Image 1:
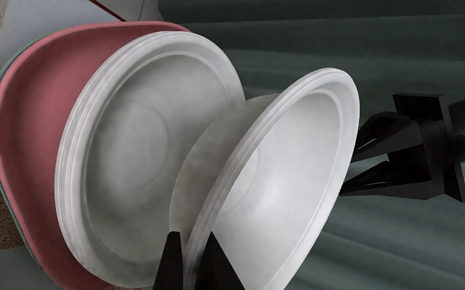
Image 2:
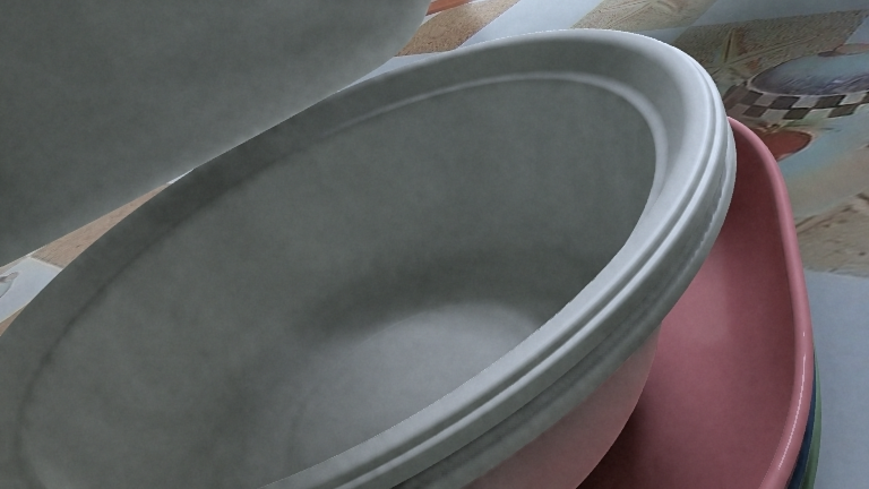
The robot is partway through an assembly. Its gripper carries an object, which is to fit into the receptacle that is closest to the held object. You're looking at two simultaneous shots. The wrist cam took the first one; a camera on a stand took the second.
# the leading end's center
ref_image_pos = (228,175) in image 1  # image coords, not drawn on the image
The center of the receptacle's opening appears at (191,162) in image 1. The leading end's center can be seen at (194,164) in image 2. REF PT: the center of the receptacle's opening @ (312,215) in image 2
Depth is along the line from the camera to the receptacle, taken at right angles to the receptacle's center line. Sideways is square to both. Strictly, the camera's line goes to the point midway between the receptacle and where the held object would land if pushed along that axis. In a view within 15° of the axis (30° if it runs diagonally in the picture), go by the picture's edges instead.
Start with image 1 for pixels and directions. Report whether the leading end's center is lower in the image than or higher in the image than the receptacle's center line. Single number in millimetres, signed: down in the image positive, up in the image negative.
1.3
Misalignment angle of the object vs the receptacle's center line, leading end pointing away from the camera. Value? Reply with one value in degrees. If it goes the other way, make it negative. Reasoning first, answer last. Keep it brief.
Leading end at (228,175)
30 mm back along its center line: (271,200)
If it were straight, that would be at (277,189)
The difference has a component of 1.6 px closer to the camera
At about 0.61 px/mm, that's 1.6 / 0.61 = 2.6 mm
Its back end leans asin(2.6 / 30) = 5° that way, so its leading end points farther from the camera
Answer: 5
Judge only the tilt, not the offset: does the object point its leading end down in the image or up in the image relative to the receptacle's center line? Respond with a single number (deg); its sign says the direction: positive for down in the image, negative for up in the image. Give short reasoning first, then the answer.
Leading end at (228,175)
30 mm back along its center line: (271,200)
If it were straight, that would be at (277,189)
The difference has a component of 12.4 px down in the image
At about 1.96 px/mm, that's 12.4 / 1.96 = 6.3 mm
Its back end leans asin(6.3 / 30) = 12° that way, so its leading end points up in the image
Answer: -12
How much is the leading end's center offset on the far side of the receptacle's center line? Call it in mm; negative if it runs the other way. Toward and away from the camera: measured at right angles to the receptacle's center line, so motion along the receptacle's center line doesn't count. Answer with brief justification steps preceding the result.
Image 1: leading end at (228,175), receptacle at (191,162)
Image 2: leading end at (194,164), receptacle at (312,215)
Let g be the gap along the axis, d the offset away from image 1's camera, and s the offset downward in image 1
s ≈ 1.3 mm
In image 1 it looks 22.2 mm out along the axis: 0.81 g + 0.59 d = 22.2
In image 2 it looks -12.1 mm across the axis (right is positive): -0.94 d - 0.34 s = -12.1
Solving: g = 18.4 mm, d = 12.4 mm
Answer: 12.4
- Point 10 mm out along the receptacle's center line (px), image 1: (205,166)
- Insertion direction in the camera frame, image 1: [-0.86, -0.19, 0.48]
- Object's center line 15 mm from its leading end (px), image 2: (143,78)
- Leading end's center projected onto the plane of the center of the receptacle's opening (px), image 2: (252,256)
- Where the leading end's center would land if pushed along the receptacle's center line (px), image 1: (202,168)
